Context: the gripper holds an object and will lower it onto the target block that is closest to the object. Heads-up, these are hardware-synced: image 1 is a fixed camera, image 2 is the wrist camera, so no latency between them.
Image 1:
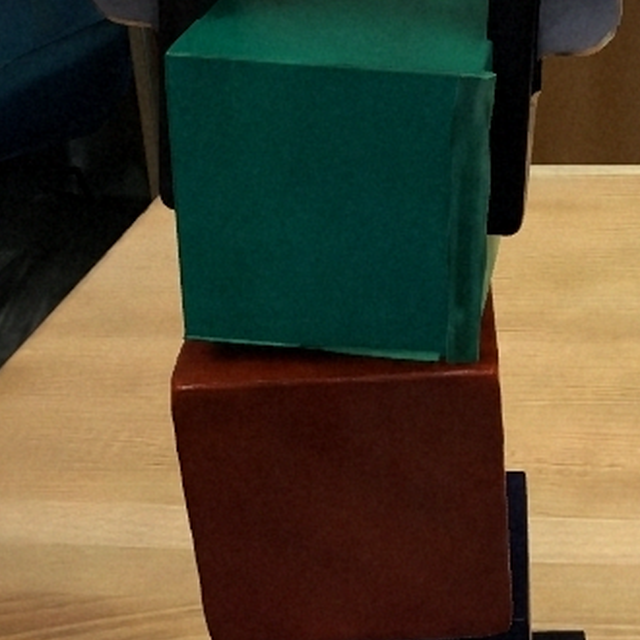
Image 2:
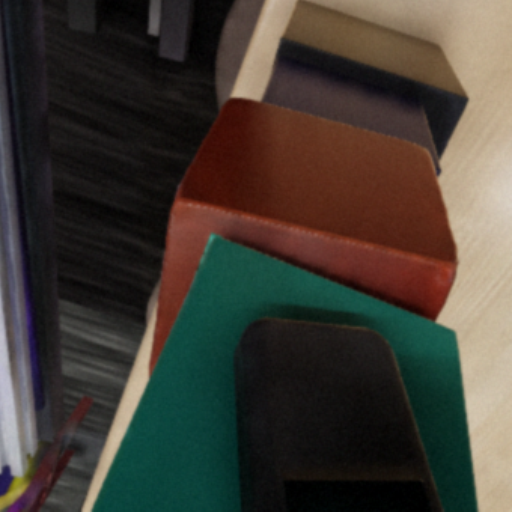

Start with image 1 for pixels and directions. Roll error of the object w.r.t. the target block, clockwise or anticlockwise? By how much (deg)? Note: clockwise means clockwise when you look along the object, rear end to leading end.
7.7° clockwise
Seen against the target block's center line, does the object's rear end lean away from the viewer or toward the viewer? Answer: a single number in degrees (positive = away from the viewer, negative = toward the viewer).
-3.7
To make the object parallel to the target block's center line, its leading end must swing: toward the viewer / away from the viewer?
Toward
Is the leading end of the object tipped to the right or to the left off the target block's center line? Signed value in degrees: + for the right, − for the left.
-3.8
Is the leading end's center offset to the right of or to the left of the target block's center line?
Right
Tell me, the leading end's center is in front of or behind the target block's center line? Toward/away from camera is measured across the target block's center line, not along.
Behind
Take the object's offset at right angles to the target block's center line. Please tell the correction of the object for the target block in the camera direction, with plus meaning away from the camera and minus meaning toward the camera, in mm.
-0.8 mm
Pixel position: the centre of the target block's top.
x=341, y=307
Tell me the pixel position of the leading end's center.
x=355, y=288
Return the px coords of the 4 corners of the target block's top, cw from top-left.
x=209, y=256, x=489, y=242, x=500, y=369, x=162, y=386
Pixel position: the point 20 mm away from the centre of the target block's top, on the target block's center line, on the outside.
x=330, y=192
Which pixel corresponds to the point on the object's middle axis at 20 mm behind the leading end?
x=353, y=174
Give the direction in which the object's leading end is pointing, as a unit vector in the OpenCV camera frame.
[-0.03, 0.87, 0.50]
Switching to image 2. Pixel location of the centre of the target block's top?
x=287, y=337
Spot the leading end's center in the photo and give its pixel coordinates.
x=288, y=358
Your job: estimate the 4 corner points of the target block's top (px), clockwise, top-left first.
x=169, y=195, x=467, y=268, x=374, y=440, x=143, y=392
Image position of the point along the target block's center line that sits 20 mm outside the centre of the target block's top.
x=275, y=430
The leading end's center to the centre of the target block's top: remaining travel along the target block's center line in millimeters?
2.8 mm
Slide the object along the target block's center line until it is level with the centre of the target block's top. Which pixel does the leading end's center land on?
x=290, y=346
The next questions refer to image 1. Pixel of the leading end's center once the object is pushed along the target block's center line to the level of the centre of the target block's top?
x=356, y=304
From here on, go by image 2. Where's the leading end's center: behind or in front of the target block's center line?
Behind
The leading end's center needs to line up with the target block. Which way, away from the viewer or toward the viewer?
Toward
